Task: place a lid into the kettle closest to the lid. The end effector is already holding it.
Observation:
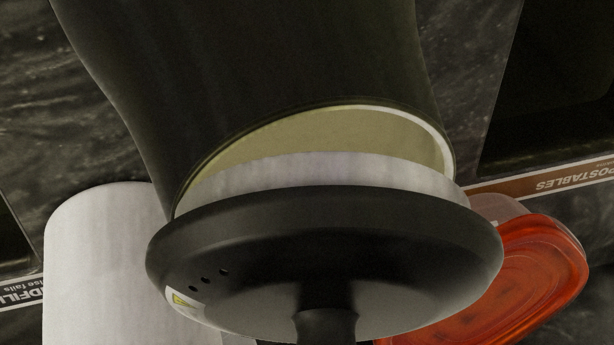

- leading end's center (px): [322, 223]
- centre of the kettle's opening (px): [318, 213]
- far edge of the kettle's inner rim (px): [341, 279]
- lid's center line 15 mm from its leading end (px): [324, 284]
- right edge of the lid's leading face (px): [470, 211]
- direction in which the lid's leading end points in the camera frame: [-0.02, -0.88, 0.48]
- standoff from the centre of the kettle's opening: 17.3 mm
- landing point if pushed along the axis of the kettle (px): [304, 171]
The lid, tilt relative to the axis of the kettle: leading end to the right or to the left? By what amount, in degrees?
16° right
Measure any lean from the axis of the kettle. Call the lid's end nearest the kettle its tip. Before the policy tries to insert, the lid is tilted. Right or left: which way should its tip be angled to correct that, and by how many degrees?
Left, 16 degrees
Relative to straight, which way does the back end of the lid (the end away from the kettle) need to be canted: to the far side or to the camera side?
Camera side
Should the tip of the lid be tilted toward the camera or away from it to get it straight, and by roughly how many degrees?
Away from the camera, 10°
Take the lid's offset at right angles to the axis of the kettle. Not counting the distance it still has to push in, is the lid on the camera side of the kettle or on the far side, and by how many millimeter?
On the camera side, 19.2 mm.
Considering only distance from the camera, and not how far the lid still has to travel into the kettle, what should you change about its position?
Move it farther from the camera
